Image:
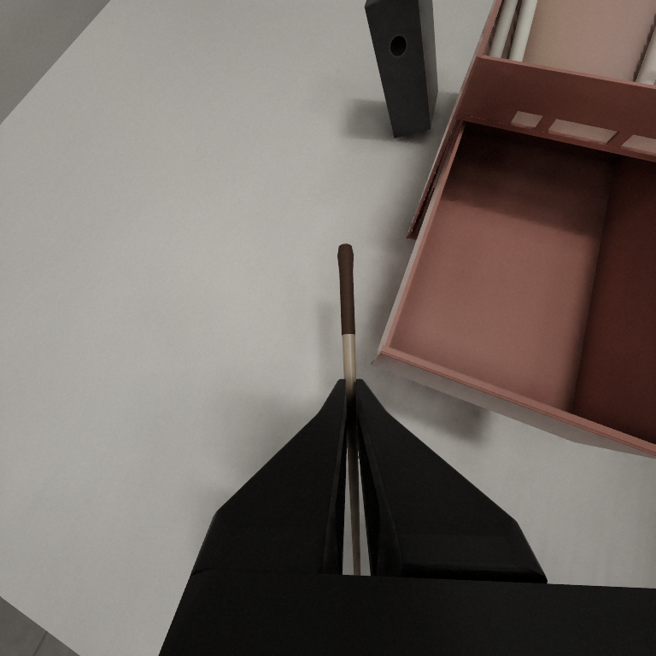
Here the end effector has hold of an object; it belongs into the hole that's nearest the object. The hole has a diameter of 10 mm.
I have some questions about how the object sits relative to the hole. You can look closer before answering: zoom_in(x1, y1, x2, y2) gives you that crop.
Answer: zoom_in(140, 0, 530, 390)
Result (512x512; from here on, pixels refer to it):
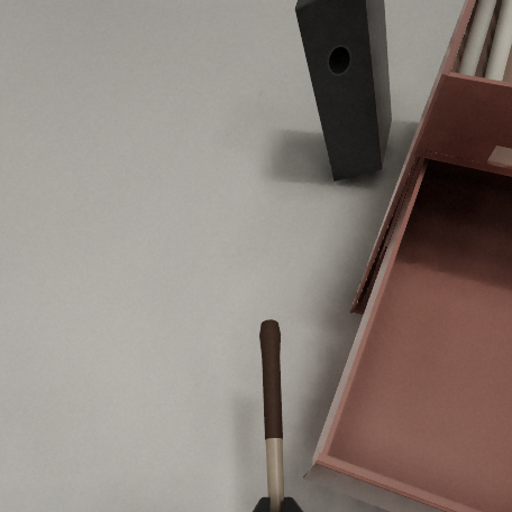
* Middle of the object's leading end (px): (269, 324)
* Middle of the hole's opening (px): (339, 60)
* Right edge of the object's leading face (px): (278, 324)
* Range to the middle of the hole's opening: 25.2 cm
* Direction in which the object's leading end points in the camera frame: [-0.02, -0.98, 0.21]
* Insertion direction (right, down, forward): [0.24, -0.94, 0.23]
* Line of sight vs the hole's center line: 28°
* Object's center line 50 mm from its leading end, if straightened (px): (237, 447)
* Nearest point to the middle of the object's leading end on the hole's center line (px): (269, 326)
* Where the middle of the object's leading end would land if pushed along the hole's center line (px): (340, 56)
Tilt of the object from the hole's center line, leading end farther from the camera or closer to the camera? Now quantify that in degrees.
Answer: Closer, 1°
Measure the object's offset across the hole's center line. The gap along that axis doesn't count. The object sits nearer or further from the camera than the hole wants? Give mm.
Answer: Nearer, 2 mm.
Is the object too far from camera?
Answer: No
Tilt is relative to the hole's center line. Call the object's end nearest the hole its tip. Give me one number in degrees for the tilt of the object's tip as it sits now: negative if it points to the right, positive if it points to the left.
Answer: +15°
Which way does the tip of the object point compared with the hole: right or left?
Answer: Left
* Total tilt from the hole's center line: 15°
